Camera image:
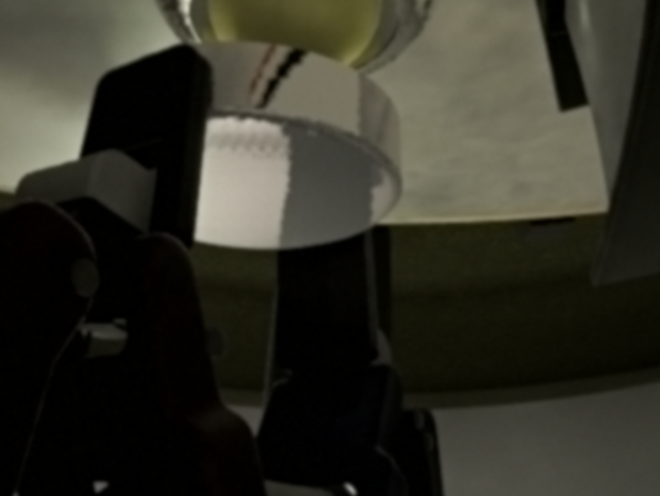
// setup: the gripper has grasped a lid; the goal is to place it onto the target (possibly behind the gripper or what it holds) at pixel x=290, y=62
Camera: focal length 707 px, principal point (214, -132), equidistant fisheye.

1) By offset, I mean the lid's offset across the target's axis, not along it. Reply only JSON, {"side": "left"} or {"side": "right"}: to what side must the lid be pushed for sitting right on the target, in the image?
{"side": "right"}
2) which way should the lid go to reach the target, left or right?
right
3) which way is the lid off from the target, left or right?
left
